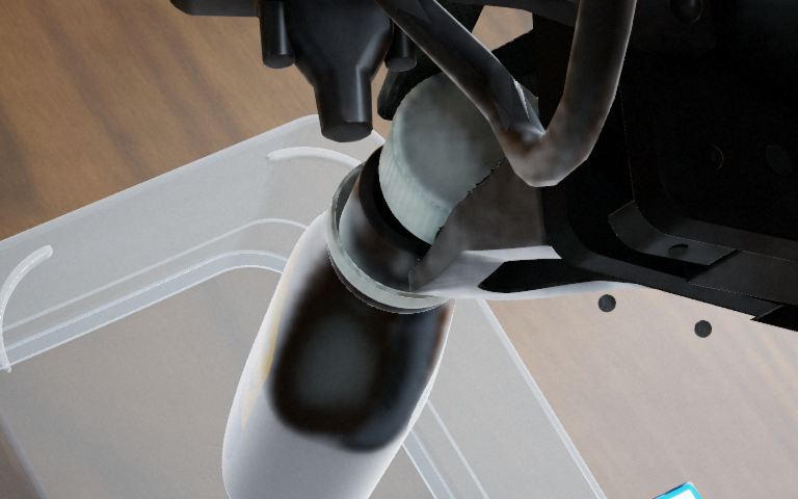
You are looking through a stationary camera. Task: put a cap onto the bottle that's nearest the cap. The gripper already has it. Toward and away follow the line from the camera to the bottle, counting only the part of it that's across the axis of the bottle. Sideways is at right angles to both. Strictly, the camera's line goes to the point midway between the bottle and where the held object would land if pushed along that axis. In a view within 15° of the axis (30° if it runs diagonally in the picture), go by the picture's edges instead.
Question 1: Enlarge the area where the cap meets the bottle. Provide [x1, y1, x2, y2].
[300, 50, 610, 360]
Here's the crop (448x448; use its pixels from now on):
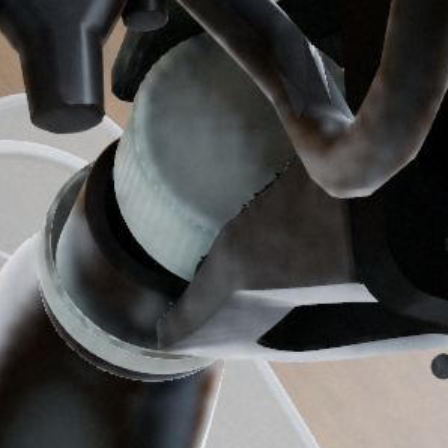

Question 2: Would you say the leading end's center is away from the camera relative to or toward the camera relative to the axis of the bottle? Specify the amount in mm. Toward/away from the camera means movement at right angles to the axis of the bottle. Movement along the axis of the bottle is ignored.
away, 3 mm

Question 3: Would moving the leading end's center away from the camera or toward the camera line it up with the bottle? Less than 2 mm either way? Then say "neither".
toward

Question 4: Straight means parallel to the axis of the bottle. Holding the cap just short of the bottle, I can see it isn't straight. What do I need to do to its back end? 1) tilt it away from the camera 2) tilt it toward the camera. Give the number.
1

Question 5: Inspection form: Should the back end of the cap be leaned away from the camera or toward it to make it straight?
The back end should be leaned 2.9° away from the camera.

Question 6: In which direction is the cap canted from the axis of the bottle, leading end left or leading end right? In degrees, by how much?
right, 3.7 degrees

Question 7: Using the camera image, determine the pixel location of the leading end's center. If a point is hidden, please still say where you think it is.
[235, 182]

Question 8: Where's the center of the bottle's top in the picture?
[181, 208]

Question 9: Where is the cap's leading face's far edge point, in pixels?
[284, 86]

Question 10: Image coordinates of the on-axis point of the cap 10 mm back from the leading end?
[249, 145]

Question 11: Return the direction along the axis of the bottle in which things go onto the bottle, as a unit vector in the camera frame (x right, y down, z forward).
[-0.22, 0.44, 0.87]

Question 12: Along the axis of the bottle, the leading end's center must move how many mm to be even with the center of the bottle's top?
7 mm

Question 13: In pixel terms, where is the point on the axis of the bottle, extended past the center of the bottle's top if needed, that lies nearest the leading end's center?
[194, 181]

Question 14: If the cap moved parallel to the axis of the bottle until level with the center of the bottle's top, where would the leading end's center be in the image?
[221, 209]

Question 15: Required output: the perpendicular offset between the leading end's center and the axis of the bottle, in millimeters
5 mm
